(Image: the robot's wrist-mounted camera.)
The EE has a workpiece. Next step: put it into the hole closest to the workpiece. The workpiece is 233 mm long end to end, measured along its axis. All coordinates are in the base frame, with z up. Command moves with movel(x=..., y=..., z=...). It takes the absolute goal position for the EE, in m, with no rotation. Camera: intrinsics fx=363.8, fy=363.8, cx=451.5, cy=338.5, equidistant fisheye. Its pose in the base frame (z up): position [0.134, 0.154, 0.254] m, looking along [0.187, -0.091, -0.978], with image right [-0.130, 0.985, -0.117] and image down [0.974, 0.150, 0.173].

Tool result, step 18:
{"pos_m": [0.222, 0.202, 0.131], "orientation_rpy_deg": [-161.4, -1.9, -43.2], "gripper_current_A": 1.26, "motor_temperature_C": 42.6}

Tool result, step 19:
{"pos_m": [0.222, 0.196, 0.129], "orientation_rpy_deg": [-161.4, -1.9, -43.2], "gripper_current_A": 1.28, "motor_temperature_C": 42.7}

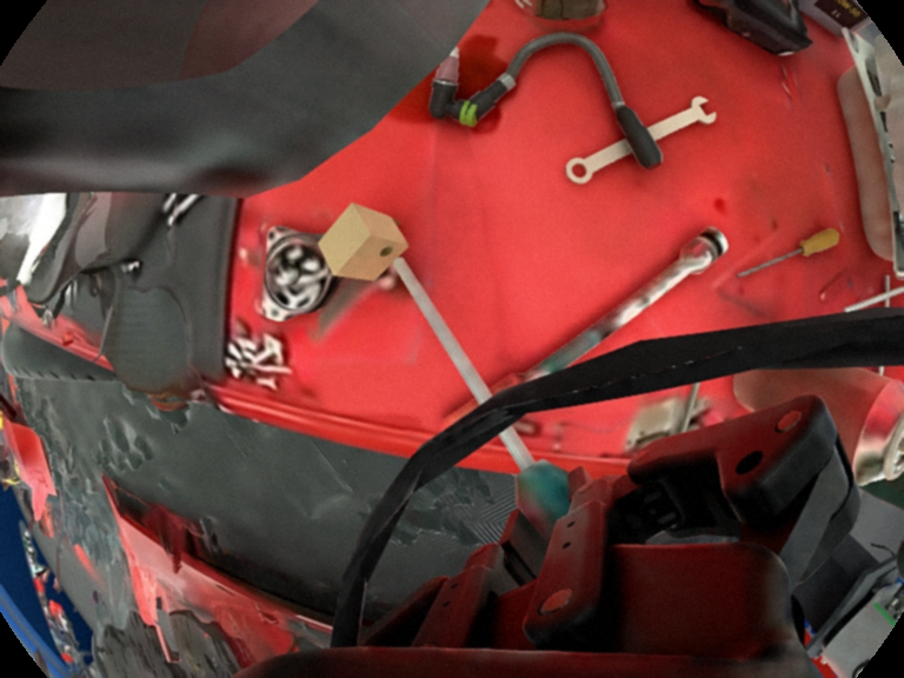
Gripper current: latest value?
1.28 A
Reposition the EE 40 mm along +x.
movel(x=0.262, y=0.196, z=0.129)
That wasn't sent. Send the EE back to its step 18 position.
movel(x=0.222, y=0.202, z=0.131)
